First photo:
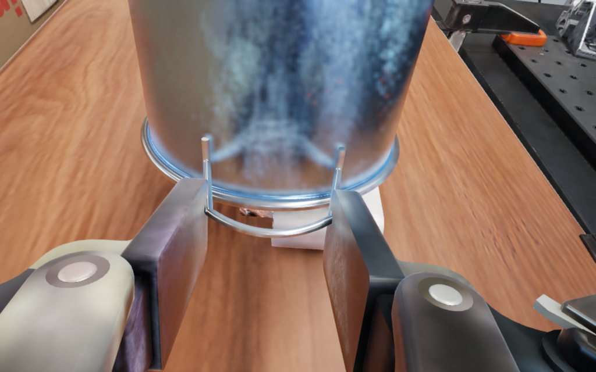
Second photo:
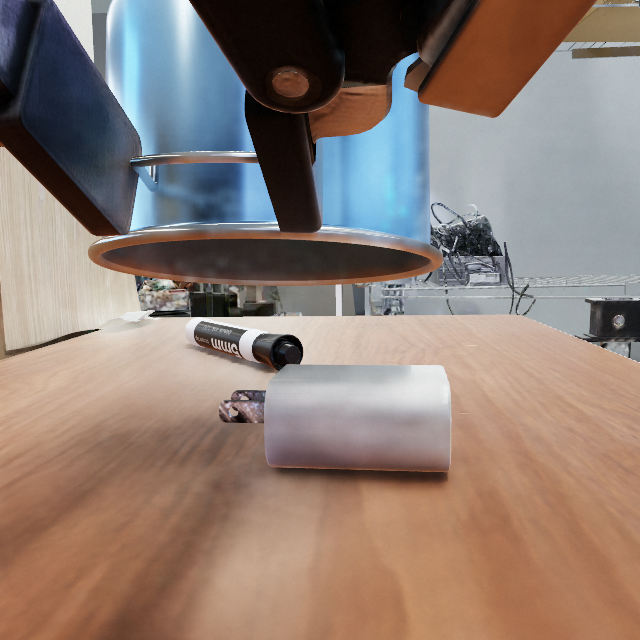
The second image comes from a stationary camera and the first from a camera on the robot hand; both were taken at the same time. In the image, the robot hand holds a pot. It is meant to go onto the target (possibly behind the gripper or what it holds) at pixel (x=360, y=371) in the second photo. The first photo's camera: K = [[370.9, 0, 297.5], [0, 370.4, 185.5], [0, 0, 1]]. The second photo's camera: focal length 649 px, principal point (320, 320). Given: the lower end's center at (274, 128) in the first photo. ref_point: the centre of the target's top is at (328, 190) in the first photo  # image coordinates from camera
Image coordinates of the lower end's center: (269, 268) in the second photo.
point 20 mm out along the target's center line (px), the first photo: (336, 157)
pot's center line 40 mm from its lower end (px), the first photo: (281, 20)
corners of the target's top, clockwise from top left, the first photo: (277, 163), (377, 171), (386, 221), (273, 213)
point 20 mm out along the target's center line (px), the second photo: (360, 299)
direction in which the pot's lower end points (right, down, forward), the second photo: [0.00, 1.00, -0.05]
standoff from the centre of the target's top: 29 mm
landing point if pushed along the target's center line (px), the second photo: (272, 368)
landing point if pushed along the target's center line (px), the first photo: (271, 179)

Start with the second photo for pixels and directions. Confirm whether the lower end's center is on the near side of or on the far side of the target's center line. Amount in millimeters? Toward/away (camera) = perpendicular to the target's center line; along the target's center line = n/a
far side, 8 mm

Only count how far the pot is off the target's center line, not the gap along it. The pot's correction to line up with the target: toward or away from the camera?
Toward

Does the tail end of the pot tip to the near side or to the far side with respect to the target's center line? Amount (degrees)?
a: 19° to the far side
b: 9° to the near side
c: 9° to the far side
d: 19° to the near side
c

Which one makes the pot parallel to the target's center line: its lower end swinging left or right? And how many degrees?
right, 1°

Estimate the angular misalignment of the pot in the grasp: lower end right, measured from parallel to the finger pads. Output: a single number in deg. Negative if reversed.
1
